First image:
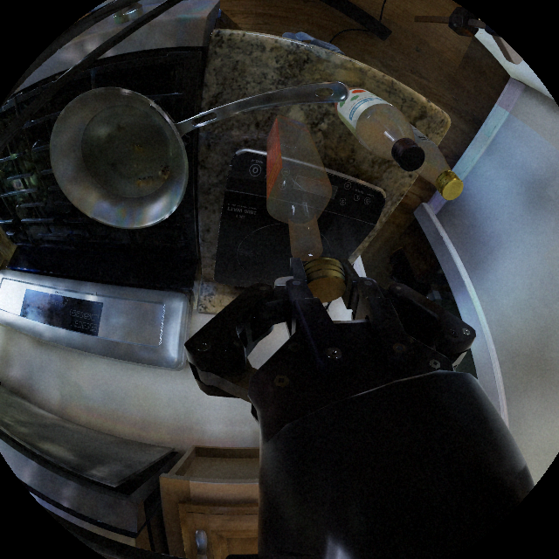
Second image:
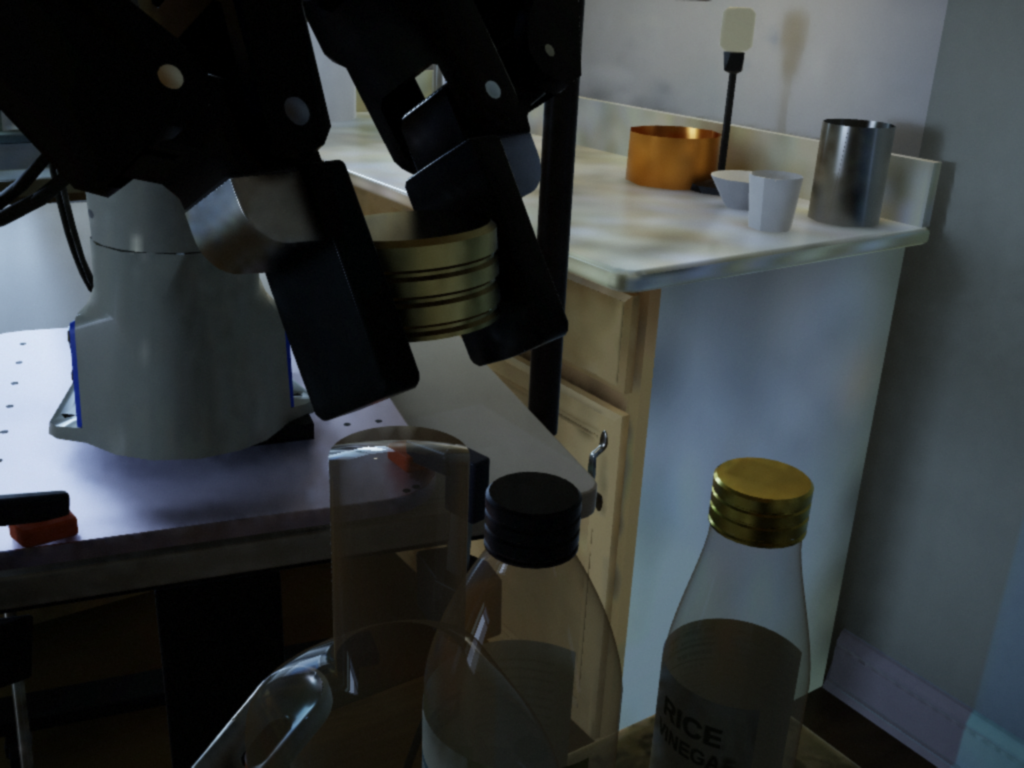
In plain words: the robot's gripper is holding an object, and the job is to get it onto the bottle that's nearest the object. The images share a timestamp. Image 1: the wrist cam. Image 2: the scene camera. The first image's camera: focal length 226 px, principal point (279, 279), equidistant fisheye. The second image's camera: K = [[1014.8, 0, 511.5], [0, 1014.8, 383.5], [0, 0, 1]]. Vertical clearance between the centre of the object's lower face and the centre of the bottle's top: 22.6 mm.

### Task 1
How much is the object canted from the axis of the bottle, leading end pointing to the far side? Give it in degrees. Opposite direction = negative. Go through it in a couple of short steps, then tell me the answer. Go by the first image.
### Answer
If it were straight, the object would be seen about 57° from end-on
It's seen about 51° from end-on
Its rear end leans 57 - 51 = 6° to the near side, so its leading end points to the far side
Final answer: +6
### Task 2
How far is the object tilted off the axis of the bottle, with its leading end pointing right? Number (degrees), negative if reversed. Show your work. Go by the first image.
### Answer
Leading end at (321, 271)
10 mm back along its center line: (323, 283)
If it were straight, that would be at (323, 284)
The difference has a component of 0.1 px left
At about 1.47 px/mm, that's 0.1 / 1.47 = 0.1 mm
Its rear end leans asin(0.1 / 10) = 1° that way, so its leading end points right
Final answer: +1
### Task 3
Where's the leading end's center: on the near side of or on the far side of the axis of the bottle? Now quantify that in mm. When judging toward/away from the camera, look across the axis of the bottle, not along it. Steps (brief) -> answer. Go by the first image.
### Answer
The first image: leading end at (321, 271), bottle at (307, 251)
The second image: leading end at (413, 318), bottle at (399, 454)
Let g be the gap along the axis, d the offset away from the first image's camera, and s the offset to the right in the first image
s ≈ 8.0 mm
In the first image it looks 15.7 mm out along the axis: 0.78 g + 0.63 d - 0.02 s = 15.7
In the second image it looks 23.8 mm out along the axis: 0.9 g - 0.25 d + 0.35 s = 23.8
Solving: g = 22.6 mm, d = -2.8 mm
Final answer: 2.8 mm to the near side
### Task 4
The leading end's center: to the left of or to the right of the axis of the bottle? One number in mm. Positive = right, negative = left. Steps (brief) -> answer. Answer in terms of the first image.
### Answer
Leading end at (321, 271), bottle at (307, 251)
Gap along the axis ≈ 22.6 mm
Pushed straight on, it lands at (317, 247)
Its miss has a component of 10.4 px right
Scale that way ≈ 1.3 px/mm
Offset = 10.4 / 1.3 = 8.0 mm
Final answer: +8.0
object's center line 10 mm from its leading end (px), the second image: (408, 262)
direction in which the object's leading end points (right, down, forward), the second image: [0.05, 0.94, 0.33]
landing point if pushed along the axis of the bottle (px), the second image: (412, 435)
